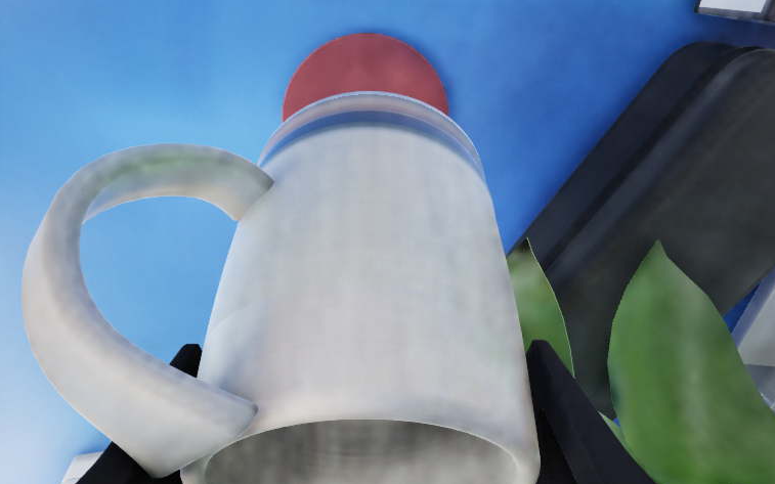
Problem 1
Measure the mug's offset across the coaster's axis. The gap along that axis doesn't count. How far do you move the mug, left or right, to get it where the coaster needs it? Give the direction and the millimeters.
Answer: 6.8 mm right

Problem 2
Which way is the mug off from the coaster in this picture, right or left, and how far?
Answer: Left, 6.8 mm

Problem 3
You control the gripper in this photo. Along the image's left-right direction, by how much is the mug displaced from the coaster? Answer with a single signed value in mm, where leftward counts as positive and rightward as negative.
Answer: +6.8 mm

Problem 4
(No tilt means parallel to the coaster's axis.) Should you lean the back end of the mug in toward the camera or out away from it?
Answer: toward

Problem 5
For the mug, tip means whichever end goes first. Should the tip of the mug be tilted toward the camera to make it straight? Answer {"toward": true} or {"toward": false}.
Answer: {"toward": false}

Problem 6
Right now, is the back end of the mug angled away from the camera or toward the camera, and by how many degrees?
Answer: Away from the camera, 13 degrees

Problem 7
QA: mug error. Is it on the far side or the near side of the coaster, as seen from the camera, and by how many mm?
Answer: Near side, 1.6 mm

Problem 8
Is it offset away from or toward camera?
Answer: Toward

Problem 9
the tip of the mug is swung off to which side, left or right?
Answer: right
